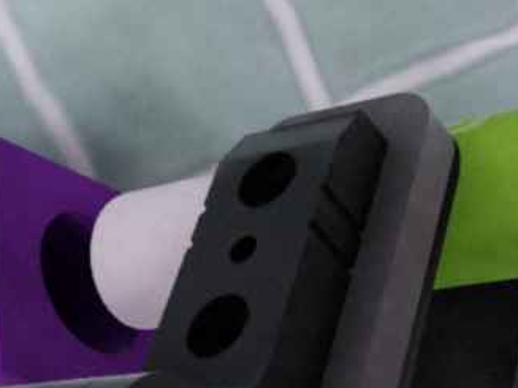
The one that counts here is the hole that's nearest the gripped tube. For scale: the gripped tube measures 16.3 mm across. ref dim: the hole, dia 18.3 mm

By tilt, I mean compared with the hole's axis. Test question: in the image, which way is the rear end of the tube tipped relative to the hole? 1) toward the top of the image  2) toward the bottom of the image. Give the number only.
2

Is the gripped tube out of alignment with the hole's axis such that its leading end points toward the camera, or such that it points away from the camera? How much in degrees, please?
8 degrees away

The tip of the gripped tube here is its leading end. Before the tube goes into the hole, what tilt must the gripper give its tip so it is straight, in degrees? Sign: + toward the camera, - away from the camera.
+8°

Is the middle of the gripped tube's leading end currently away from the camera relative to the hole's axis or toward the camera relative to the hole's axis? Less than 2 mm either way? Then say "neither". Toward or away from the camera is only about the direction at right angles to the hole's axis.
neither

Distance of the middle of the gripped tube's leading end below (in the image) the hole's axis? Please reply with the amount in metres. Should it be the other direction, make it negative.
0.0000

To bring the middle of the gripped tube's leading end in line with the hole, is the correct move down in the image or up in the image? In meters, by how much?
0.0000 m
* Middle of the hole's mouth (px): [92, 281]
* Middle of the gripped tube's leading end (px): [133, 261]
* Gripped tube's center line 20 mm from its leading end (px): [266, 237]
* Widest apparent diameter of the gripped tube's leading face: 138 px
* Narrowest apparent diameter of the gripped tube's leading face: 90 px
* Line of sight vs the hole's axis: 54 degrees
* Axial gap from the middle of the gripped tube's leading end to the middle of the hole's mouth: 0.0067 m
